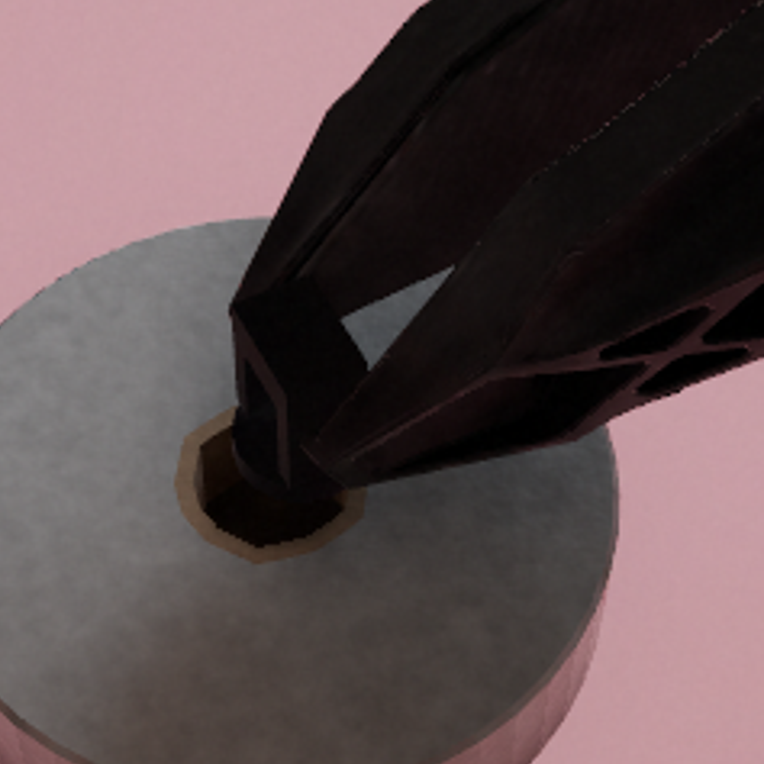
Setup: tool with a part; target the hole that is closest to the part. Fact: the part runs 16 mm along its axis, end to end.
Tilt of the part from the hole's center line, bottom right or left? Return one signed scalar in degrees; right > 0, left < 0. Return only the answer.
0.3
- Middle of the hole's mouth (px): [272, 477]
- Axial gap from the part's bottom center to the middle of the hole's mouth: 0.90 cm
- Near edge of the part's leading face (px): [304, 506]
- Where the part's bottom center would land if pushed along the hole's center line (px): [303, 506]
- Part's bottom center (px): [301, 448]
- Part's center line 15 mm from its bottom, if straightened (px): [299, 339]
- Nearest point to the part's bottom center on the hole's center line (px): [269, 417]
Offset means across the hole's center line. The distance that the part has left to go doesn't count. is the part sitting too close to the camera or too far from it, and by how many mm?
too close to the camera, 3.2 mm
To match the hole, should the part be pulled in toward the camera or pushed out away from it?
Pushed out
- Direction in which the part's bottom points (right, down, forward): [-0.07, 0.62, 0.78]
